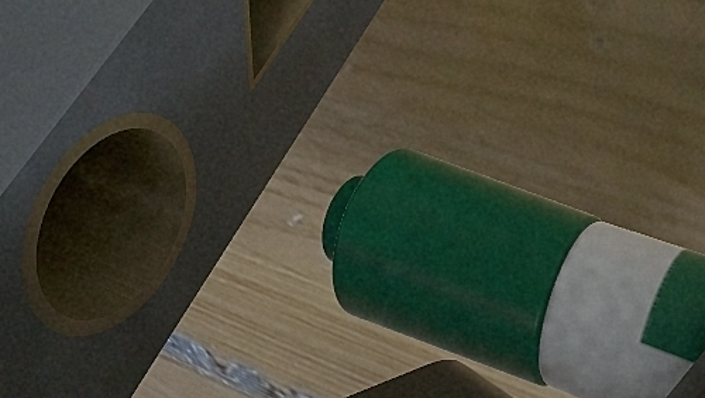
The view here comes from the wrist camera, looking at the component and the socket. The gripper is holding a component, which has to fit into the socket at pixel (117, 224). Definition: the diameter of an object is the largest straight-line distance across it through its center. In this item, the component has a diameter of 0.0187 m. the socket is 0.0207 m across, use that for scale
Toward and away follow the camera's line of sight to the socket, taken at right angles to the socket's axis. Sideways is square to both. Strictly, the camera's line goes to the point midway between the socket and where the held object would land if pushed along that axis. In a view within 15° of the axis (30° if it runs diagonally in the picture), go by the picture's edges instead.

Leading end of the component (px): (346, 218)
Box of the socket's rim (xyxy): [35, 128, 186, 319]
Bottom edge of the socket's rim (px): (75, 319)
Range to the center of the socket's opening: 11.3 cm
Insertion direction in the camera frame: [-0.86, -0.23, 0.46]
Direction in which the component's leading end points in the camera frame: [-0.85, -0.23, 0.47]
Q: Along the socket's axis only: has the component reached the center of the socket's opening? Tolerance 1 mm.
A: No
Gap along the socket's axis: 17.7 mm
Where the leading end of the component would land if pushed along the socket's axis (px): (223, 173)
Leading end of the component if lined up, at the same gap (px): (248, 279)
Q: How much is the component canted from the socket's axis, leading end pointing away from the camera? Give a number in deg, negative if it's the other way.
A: 0
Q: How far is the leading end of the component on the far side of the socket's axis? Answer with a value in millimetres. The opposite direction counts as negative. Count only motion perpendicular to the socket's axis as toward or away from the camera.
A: 13.9
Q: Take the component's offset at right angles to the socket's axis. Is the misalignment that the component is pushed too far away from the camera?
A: Yes
